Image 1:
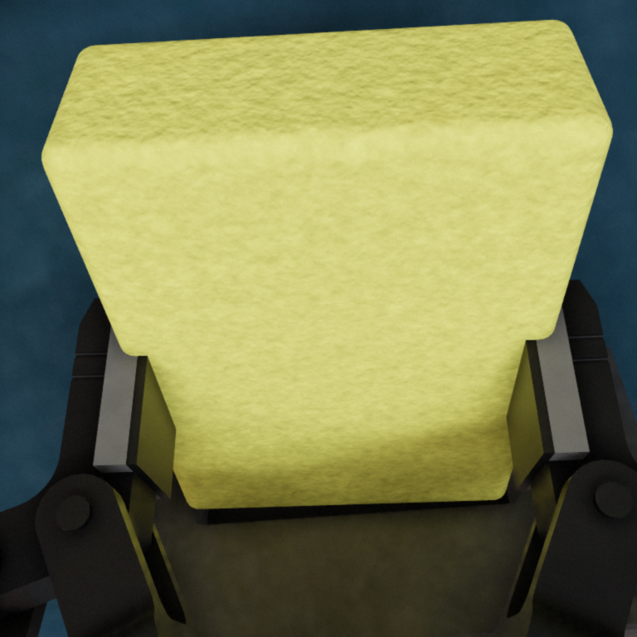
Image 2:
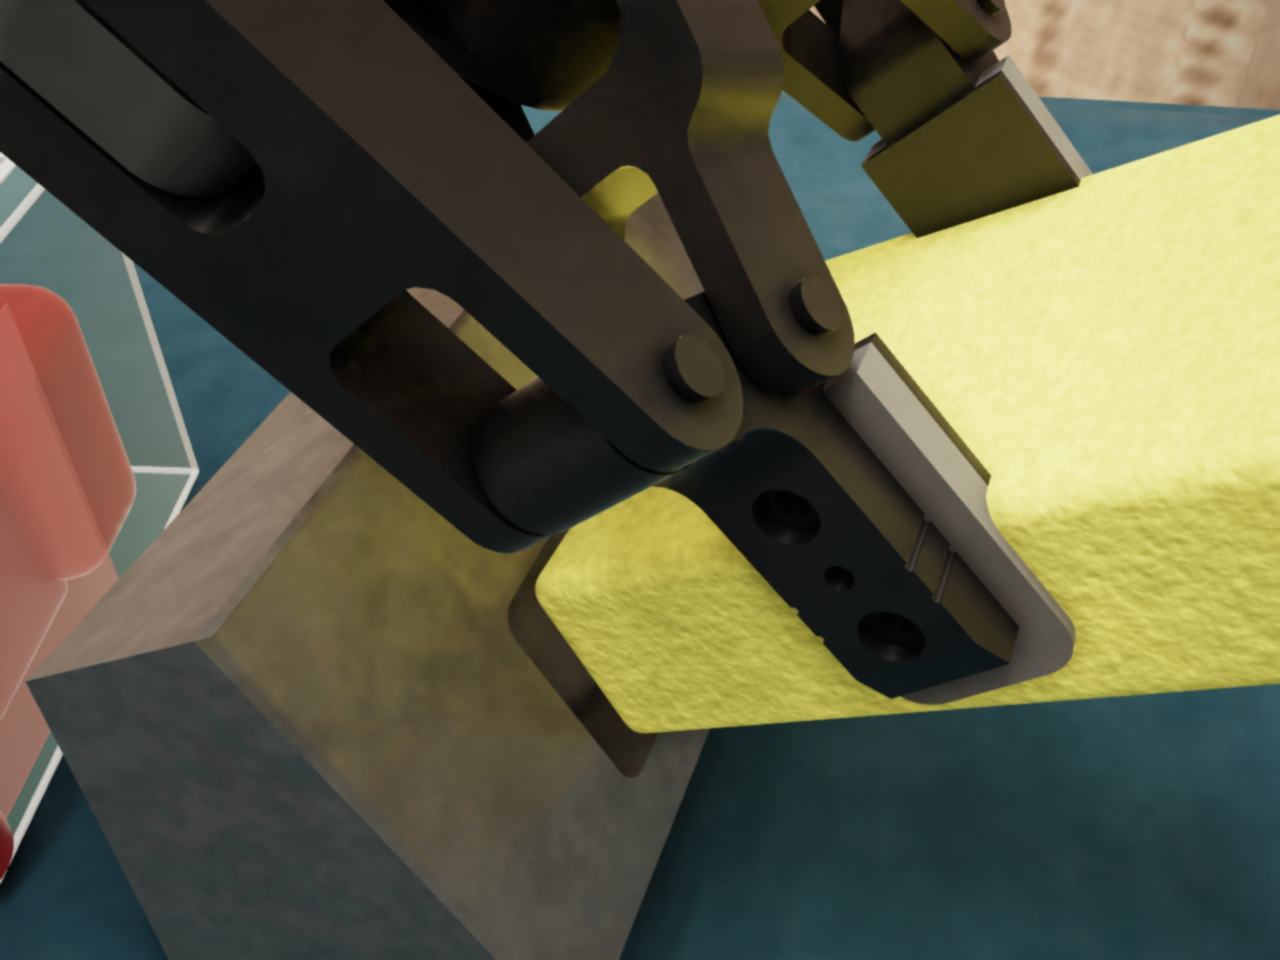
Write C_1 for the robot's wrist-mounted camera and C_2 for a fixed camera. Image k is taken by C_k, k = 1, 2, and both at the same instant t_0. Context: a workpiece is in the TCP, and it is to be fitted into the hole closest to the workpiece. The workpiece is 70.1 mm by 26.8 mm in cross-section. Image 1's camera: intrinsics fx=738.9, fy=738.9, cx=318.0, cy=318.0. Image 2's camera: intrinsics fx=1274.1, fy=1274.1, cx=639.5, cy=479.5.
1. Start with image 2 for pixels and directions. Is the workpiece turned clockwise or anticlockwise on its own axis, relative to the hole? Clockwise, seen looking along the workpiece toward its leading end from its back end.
Clockwise

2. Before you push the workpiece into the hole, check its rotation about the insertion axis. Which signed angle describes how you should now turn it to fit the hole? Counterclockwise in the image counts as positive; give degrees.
+2°

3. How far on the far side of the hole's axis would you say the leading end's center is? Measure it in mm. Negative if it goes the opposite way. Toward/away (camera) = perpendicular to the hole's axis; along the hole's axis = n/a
0.6

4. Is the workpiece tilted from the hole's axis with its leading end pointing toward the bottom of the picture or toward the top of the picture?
Up

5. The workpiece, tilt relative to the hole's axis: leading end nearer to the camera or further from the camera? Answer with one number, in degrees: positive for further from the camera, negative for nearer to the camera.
1

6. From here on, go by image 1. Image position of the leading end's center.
[343, 455]

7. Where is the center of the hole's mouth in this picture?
[351, 452]

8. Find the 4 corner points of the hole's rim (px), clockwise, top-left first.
[199, 408], [498, 385], [524, 502], [190, 525]

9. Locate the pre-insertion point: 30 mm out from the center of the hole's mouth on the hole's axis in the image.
[343, 380]

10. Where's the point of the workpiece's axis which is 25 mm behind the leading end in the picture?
[340, 394]

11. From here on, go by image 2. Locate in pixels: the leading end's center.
[677, 493]

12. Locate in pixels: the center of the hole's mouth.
[668, 512]

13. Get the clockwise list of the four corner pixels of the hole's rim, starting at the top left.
[695, 289], [785, 437], [634, 789], [499, 620]

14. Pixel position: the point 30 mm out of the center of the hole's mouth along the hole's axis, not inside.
[854, 466]

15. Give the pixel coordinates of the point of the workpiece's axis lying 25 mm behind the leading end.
[830, 460]

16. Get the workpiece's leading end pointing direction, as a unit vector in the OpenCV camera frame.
[-0.79, 0.18, 0.59]

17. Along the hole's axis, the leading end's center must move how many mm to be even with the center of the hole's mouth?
1.9 mm

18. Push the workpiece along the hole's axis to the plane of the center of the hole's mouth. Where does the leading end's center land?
[666, 496]

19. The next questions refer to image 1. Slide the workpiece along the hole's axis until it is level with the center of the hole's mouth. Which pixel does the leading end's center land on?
[344, 459]
